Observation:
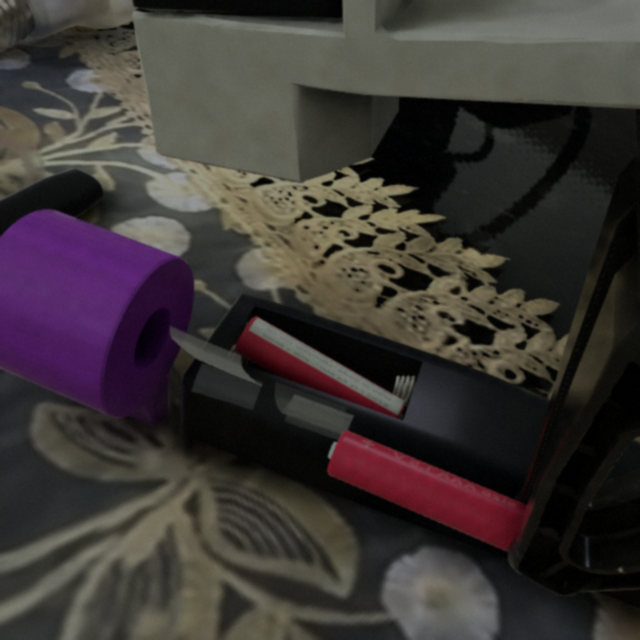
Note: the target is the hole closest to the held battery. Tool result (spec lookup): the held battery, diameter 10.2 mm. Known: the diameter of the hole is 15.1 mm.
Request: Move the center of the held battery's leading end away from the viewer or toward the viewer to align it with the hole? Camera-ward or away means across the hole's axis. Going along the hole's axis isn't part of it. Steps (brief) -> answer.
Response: Leading end at (331, 449), hole at (152, 338)
Gap along the axis ≈ 47.0 mm
Pushed straight in, it lands at (141, 371)
Its miss has a component of 3.0 px away from the viewer
Scale that way ≈ 1.69 px/mm
Offset = 3.0 / 1.69 = 1.8 mm
So: Toward
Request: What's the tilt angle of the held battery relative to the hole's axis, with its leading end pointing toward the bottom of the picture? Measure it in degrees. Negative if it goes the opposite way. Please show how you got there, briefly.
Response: Leading end at (331, 449)
30 mm back along its center line: (463, 505)
If it were straight, that would be at (463, 504)
The difference has a component of 0.9 px toward the bottom of the picture
At about 4.86 px/mm, that's 0.9 / 4.86 = 0.2 mm
Its tail end leans asin(0.2 / 30) = 0° that way
So: 0
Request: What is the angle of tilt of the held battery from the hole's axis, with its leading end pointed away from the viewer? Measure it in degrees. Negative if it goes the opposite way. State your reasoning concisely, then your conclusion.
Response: If it were straight, the held battery would be seen about 84° from end-on
It's seen about 83° from end-on
Its tail end leans 84 - 83 = 1° toward the viewer, so its leading end points away from the viewer
So: +1
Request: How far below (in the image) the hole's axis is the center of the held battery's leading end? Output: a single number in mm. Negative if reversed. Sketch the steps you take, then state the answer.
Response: Leading end at (331, 449), hole at (152, 338)
Gap along the axis ≈ 47.0 mm
Pushed straight in, it lands at (141, 371)
Its miss has a component of 34.2 px toward the bottom of the picture
Scale that way ≈ 4.43 px/mm
Offset = 34.2 / 4.43 = 7.7 mm
So: +7.7
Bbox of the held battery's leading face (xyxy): [321, 428, 340, 471]
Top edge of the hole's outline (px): (166, 308)
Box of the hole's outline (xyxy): [134, 307, 170, 369]
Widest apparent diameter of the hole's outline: 67 px
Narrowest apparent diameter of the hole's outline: 26 px
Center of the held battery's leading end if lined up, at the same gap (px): (343, 415)
